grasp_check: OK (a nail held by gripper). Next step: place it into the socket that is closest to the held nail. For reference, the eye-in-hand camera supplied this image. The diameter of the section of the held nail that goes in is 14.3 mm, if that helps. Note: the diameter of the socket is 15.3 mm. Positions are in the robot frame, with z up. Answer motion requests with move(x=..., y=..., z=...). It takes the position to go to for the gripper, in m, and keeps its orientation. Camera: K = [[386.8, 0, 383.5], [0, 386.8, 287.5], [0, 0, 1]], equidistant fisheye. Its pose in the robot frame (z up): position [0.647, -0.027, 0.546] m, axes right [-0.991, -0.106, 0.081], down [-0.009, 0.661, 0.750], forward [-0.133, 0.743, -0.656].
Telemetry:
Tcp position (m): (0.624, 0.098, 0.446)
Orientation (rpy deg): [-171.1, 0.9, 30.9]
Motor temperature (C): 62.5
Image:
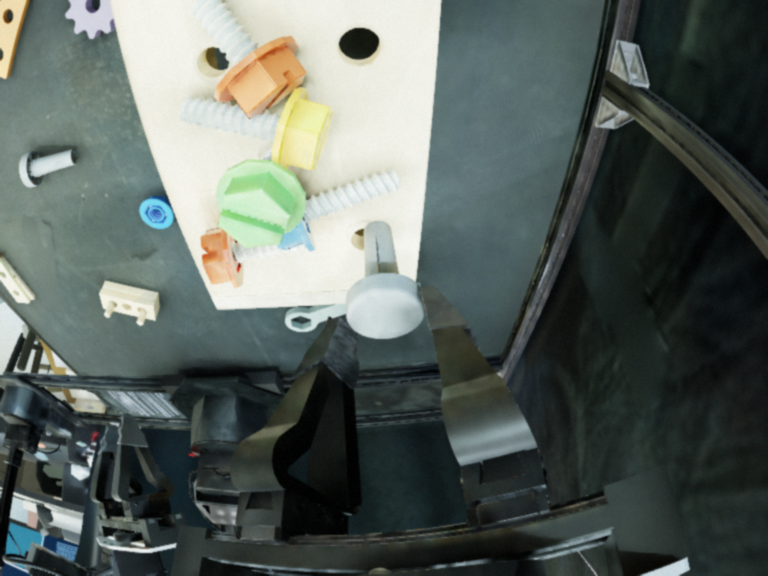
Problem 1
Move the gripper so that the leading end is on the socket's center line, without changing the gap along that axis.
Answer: move(x=0.629, y=0.105, z=0.446)
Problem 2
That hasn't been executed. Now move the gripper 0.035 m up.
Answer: move(x=0.624, y=0.098, z=0.481)
